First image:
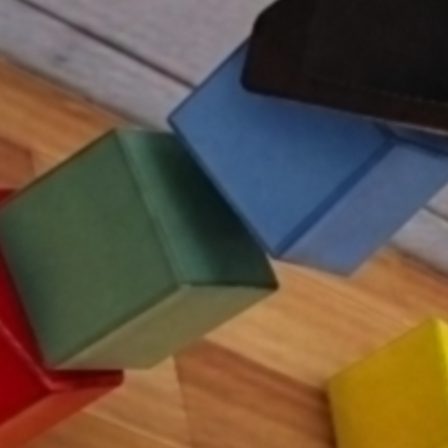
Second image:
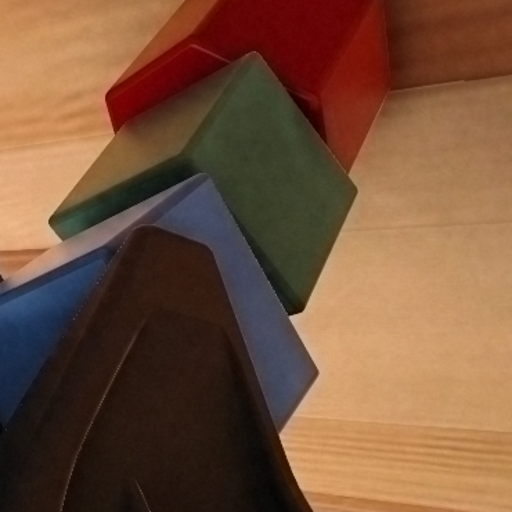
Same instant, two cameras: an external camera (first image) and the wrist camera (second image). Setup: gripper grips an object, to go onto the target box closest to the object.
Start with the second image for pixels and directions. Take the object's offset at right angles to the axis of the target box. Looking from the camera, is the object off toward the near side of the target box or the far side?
Near side

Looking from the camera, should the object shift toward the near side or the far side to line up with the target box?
Far side

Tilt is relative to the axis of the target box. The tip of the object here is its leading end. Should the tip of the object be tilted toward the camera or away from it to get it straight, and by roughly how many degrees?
Toward the camera, 14°

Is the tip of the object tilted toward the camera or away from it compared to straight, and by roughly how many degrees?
Away from the camera, 14°

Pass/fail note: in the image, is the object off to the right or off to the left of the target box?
Off to the right

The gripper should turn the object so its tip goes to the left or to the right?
So the tip goes to the left.

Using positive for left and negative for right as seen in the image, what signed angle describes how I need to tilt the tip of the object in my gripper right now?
9°
